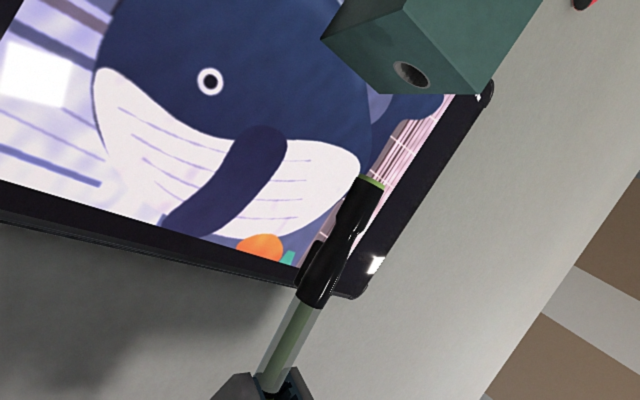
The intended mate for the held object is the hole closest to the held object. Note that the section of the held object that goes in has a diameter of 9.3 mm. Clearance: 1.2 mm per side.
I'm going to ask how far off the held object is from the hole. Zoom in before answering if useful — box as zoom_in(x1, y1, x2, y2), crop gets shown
zoom_in(270, 0, 530, 260)
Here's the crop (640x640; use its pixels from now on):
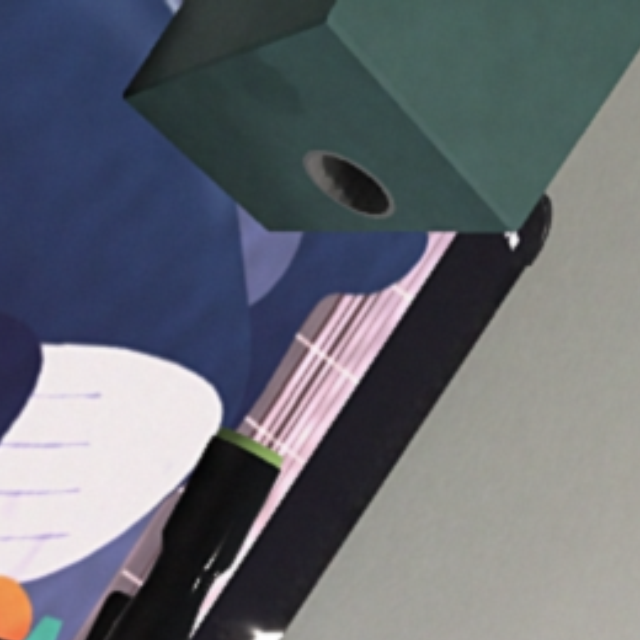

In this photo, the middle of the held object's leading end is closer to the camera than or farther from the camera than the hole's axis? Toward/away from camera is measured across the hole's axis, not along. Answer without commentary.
Closer

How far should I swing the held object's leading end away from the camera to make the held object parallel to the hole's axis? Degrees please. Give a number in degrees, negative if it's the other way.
1

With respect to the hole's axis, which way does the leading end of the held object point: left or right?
Left

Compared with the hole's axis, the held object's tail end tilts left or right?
Right
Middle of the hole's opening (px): (348, 185)
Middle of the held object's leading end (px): (252, 442)
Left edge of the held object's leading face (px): (217, 424)
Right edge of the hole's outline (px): (387, 210)
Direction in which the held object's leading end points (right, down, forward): [0.46, -0.89, -0.03]
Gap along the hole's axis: 34.6 mm
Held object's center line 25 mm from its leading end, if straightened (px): (136, 616)
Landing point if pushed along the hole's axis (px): (415, 198)
